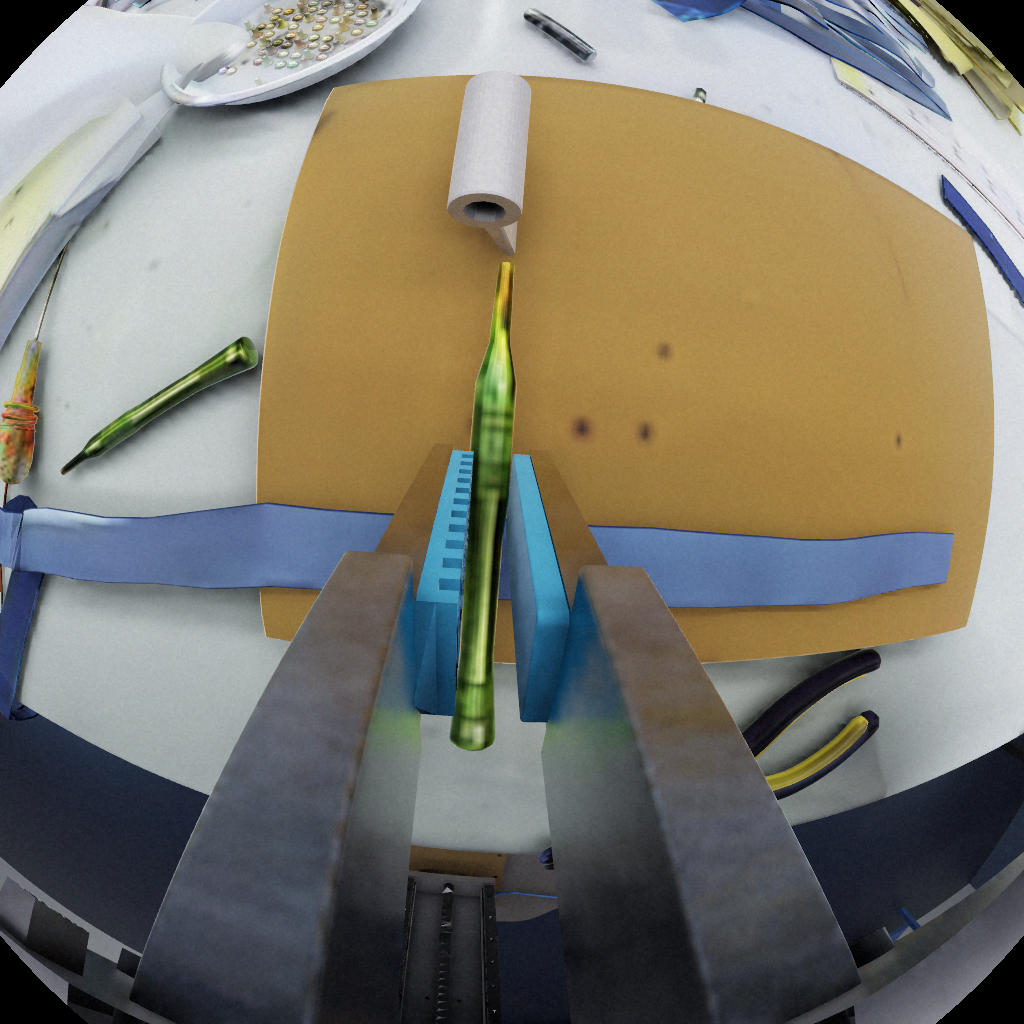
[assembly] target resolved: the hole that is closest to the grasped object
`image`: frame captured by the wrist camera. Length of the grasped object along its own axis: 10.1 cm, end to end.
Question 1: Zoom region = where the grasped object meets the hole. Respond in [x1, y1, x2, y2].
[330, 140, 610, 420]
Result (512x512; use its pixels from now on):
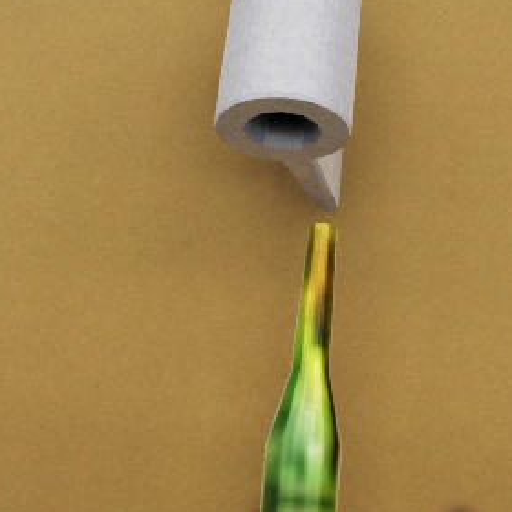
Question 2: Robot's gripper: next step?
Move the grasped object 6 mm left. Then guide it straight in.
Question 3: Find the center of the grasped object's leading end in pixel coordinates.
(323, 229)
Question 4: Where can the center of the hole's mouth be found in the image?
(282, 131)
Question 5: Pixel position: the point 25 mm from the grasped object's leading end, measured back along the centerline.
(304, 445)
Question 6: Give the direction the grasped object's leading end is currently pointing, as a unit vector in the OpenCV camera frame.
[0.08, -0.99, -0.11]
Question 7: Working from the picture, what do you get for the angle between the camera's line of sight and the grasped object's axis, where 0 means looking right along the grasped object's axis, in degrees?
65°
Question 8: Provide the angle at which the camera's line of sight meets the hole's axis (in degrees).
60°
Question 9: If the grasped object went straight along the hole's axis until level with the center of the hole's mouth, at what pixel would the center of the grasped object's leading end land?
(330, 132)
